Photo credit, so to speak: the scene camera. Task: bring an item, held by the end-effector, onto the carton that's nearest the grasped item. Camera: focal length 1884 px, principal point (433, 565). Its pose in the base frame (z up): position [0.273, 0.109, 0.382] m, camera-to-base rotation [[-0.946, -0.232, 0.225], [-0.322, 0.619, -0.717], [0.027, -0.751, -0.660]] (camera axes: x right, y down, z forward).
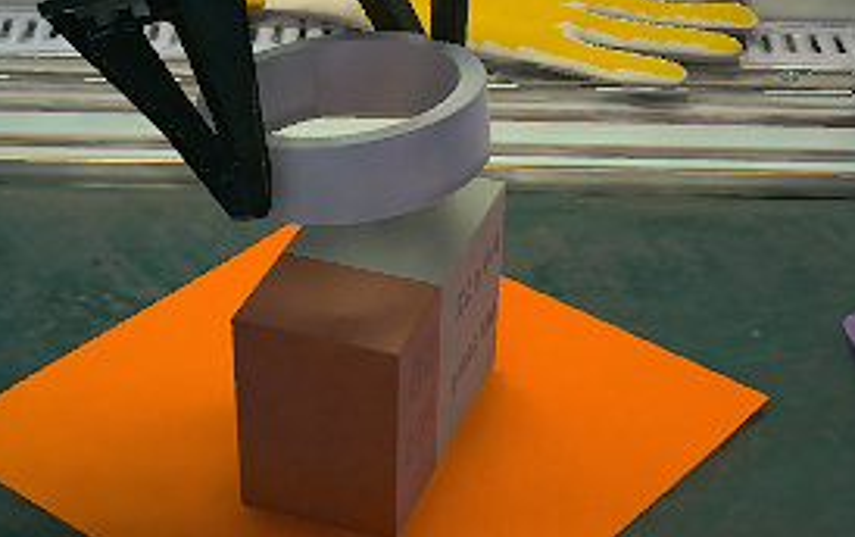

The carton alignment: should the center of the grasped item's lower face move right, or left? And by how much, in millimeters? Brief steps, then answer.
Bottom at (349, 160), carton at (375, 246)
Gap along the axis ≈ 21.5 mm
Pushed straight on, it lands at (350, 221)
Its miss has a component of 25.6 px left
Scale that way ≈ 3.23 px/mm
Offset = 25.6 / 3.23 = 7.9 mm
Answer: Right, 7.9 mm
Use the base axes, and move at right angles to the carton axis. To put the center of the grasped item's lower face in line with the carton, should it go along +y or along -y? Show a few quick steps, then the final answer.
Move right ≈ 7.9 mm, along [-0.94, -0.35, 0.00]
Move farther from the camera ≈ -14.0 mm, along [0.35, -0.94, 0.00]
y: 7.9 × -0.35 + -14.0 × -0.94 = 10.4 mm
Answer: +y
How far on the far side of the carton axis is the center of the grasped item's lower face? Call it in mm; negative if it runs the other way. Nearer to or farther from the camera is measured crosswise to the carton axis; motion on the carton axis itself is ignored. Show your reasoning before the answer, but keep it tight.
Bottom at (349, 160), carton at (375, 246)
Gap along the axis ≈ 21.5 mm
Pushed straight on, it lands at (350, 221)
Its miss has a component of 23.8 px farther from the camera
Scale that way ≈ 1.71 px/mm
Offset = 23.8 / 1.71 = 13.9 mm
Answer: 13.9
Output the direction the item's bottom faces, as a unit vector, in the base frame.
[-0.14, 0.04, -0.99]
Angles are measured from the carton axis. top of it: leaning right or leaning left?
left
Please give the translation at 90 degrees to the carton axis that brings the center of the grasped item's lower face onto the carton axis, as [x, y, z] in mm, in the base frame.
[-12.3, 10.3, 0.0]
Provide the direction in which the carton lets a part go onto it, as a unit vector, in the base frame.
[0.00, 0.00, -1.00]
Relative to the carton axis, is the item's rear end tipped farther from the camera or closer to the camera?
Farther
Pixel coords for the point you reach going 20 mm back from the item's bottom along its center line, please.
(341, 98)
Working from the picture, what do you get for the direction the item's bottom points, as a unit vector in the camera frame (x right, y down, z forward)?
[0.09, 0.80, 0.59]
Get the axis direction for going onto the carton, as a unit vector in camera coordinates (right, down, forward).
[-0.03, 0.75, 0.66]
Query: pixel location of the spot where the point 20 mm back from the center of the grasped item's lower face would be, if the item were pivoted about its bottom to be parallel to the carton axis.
(349, 100)
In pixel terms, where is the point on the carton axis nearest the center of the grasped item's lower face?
(376, 184)
